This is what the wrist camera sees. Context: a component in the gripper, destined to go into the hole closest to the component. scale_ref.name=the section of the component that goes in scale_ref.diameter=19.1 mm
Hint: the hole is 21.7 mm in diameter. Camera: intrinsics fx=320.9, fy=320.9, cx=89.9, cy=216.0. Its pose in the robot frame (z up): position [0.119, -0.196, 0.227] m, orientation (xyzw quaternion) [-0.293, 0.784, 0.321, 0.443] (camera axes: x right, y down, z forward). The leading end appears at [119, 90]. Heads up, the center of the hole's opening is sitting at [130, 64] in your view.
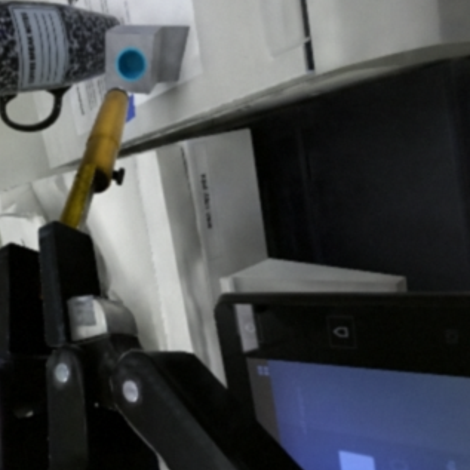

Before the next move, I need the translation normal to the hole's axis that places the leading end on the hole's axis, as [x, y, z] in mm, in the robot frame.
[2.3, -11.5, 0.5]

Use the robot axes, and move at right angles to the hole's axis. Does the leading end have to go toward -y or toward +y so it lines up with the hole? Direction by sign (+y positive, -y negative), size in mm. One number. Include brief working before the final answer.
Move to the right ≈ 0.6 mm, along [-0.72, -0.23, -0.66]
Move toward the bottom of the picture ≈ -11.8 mm, along [-0.23, 0.97, -0.08]
y: 0.6 × -0.23 + -11.8 × 0.97 = -11.6 mm
Answer: -11.6

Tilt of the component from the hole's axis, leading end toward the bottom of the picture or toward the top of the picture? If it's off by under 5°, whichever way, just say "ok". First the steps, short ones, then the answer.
Leading end at [119, 90]
50 mm back along its center line: [111, 118]
If it were straight, that would be at [98, 115]
The difference has a component of 1.5 px toward the bottom of the picture
At about 1.45 px/mm, that's 1.5 / 1.45 = 1.0 mm
Its rear end leans asin(1.0 / 50) = 1° that way, so its leading end points toward the top of the picture
Answer: ok

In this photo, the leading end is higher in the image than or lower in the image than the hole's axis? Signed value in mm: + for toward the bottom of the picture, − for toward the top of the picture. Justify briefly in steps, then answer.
Leading end at [119, 90], hole at [130, 64]
Gap along the axis ≈ 26.8 mm
Pushed straight in, it lands at [129, 79]
Its miss has a component of 15.0 px toward the bottom of the picture
Scale that way ≈ 1.28 px/mm
Offset = 15.0 / 1.28 = 11.7 mm
Answer: 11.7

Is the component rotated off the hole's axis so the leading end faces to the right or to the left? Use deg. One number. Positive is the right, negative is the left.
-11

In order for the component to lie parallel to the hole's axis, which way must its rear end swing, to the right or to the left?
left

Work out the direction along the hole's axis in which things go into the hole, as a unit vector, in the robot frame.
[0.66, 0.10, -0.75]
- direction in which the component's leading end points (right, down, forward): [0.18, -0.66, 0.73]
